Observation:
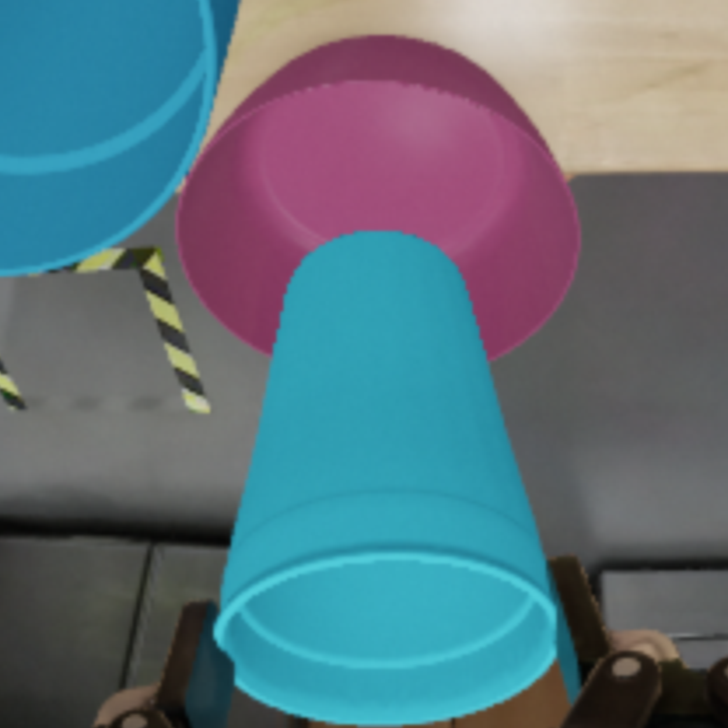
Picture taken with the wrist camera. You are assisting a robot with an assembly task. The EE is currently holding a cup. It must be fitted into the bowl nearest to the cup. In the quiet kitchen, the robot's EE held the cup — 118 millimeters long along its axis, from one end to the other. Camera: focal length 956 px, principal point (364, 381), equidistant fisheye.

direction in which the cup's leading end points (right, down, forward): [-0.01, -0.70, 0.71]
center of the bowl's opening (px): (376, 252)
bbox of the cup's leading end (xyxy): [288, 227, 465, 362]
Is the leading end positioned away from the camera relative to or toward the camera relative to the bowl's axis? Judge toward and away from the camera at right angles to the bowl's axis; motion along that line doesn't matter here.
away
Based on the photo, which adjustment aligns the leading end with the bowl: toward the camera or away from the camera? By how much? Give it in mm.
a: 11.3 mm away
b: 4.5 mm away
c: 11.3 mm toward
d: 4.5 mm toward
c
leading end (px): (376, 299)
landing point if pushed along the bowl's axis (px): (378, 280)
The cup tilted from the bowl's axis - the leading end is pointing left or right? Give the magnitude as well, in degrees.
4 deg left
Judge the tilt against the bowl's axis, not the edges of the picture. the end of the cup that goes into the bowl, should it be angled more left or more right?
right
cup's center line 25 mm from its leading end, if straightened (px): (372, 361)
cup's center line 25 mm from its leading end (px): (378, 356)
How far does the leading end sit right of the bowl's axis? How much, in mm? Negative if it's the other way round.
1.2
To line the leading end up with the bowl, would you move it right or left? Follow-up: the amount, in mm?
1.2 mm left
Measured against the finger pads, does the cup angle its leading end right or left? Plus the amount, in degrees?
3 deg right
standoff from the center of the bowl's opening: 8.1 mm
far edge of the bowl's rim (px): (366, 382)
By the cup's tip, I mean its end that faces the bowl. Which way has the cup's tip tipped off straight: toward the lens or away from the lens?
Away from the lens, by 5°.
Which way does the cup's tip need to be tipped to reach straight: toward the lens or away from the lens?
Toward the lens, by 5°.
